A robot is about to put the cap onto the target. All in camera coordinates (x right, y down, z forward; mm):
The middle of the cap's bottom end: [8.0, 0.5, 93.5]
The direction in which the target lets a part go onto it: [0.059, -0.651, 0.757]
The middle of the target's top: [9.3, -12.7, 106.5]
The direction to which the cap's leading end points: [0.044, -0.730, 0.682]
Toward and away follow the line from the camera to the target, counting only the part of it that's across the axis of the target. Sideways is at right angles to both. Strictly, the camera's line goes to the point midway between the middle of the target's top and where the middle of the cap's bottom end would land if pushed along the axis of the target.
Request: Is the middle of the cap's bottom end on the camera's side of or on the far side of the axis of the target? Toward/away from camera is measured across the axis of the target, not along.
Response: far side

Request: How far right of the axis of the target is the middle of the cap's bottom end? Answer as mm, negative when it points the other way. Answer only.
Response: -0.3

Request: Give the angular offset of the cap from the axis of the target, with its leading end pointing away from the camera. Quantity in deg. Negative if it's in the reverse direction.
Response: -6
